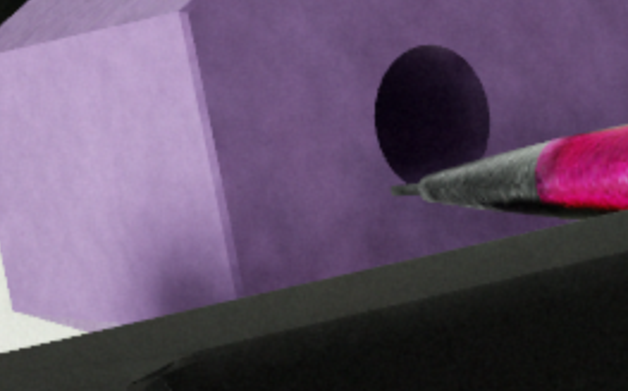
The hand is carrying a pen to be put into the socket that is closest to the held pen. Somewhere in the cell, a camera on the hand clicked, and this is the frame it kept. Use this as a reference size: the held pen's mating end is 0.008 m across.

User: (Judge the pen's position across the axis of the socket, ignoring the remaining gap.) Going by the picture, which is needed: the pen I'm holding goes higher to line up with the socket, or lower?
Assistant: higher

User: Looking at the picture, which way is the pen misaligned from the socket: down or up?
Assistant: Down

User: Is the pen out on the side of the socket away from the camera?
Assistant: No
